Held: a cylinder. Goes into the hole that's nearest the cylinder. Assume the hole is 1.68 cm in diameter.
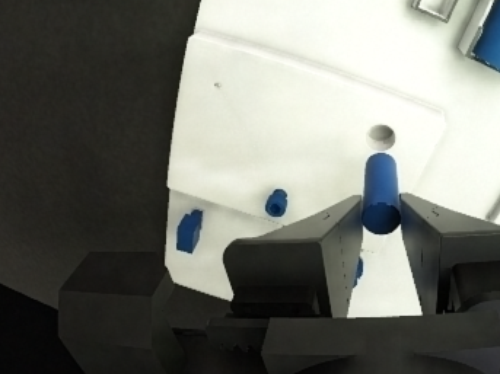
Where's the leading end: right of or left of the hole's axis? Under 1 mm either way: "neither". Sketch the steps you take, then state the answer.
Leading end at (380, 166), hole at (380, 138)
Gap along the axis ≈ 25.4 mm
Pushed straight in, it lands at (380, 144)
Its miss has a component of 0.7 px left
Scale that way ≈ 1.77 px/mm
Offset = 0.7 / 1.77 = 0.4 mm
So: neither

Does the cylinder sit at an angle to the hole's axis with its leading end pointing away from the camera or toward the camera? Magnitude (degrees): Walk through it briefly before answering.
If it were straight, the cylinder would be seen about 30° from end-on
It's seen about 26° from end-on
Its tail end leans 30 - 26 = 4° toward the camera, so its leading end points away from the camera
So: away, 4°

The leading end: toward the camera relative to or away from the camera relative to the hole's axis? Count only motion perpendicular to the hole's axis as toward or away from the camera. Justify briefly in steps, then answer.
Leading end at (380, 166), hole at (380, 138)
Gap along the axis ≈ 25.4 mm
Pushed straight in, it lands at (380, 144)
Its miss has a component of 6.0 px away from the camera
Scale that way ≈ 1.58 px/mm
Offset = 6.0 / 1.58 = 3.8 mm
So: away

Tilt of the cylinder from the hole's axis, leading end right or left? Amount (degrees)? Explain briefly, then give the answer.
Leading end at (380, 166)
30 mm back along its center line: (381, 196)
If it were straight, that would be at (382, 199)
The difference has a component of 0.8 px left
At about 2.23 px/mm, that's 0.8 / 2.23 = 0.4 mm
Its tail end leans asin(0.4 / 30) = 1° that way, so its leading end points right
So: right, 1°
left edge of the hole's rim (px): (365, 138)
